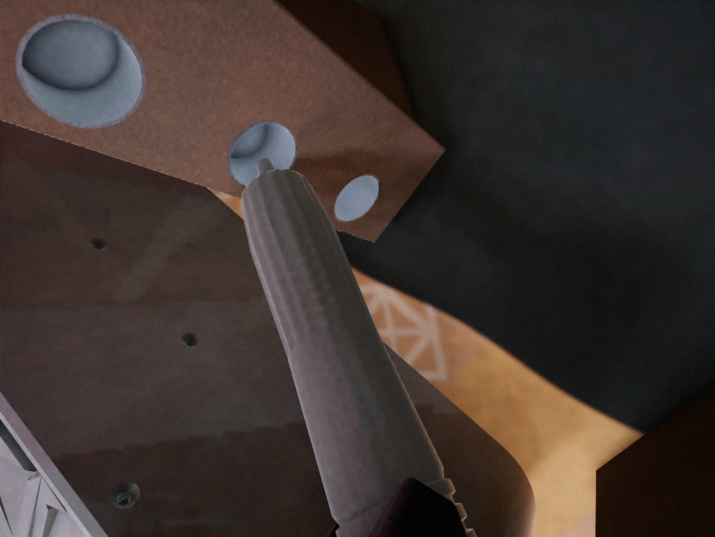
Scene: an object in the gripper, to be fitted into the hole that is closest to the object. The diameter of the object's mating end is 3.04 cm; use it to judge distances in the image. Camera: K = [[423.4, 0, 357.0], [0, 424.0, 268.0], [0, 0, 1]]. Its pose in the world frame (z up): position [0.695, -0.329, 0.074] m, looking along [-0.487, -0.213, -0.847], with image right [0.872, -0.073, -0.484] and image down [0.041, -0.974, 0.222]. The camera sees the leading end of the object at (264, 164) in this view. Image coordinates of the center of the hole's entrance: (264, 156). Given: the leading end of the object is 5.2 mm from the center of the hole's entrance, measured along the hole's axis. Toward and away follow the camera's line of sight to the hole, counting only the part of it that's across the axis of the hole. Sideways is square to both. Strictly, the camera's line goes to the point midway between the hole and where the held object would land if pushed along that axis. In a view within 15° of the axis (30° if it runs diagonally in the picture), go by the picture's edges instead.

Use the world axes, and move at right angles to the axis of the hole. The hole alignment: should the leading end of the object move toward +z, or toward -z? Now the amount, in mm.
-z, 2.0 mm
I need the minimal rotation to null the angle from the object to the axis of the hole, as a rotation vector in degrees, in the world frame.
[3, 10, 10]
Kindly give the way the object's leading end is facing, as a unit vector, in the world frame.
[-0.60, 0.66, -0.45]
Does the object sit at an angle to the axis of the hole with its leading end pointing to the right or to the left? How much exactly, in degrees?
Right, 14°
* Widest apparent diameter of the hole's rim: 72 px
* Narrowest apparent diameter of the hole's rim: 57 px
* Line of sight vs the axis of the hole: 41°
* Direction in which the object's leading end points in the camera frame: [-0.36, -0.77, 0.53]
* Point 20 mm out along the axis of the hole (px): (285, 180)
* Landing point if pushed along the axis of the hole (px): (258, 158)
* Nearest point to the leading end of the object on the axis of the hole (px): (269, 162)
